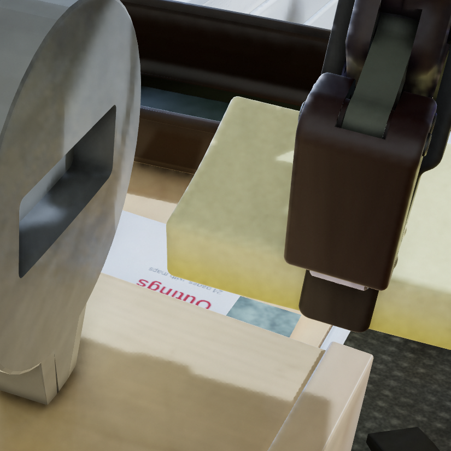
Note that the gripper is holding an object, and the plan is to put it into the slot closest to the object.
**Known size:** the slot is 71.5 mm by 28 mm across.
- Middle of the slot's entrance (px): (70, 187)
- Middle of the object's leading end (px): (199, 181)
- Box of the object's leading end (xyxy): [162, 93, 231, 275]
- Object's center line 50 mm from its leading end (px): (350, 216)
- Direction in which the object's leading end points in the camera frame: [-0.94, -0.24, 0.26]

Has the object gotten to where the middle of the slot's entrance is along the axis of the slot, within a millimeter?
No
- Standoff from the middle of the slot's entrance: 33.8 mm

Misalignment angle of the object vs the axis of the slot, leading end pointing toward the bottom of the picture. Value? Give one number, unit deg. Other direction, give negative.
+1

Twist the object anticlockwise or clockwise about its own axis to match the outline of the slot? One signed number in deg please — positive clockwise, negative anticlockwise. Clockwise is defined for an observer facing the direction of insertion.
+13

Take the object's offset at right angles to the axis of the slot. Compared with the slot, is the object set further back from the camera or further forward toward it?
Further back

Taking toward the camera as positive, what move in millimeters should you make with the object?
23.0 mm

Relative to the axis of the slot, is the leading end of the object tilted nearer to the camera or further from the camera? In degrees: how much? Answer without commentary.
Further, 1°

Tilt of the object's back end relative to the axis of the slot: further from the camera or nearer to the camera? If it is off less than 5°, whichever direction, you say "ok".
ok

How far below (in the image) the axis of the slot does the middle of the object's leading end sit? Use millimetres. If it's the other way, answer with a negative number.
-12.1

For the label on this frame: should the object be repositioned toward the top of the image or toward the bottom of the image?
Bottom
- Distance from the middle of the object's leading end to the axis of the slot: 26.0 mm
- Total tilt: 1°
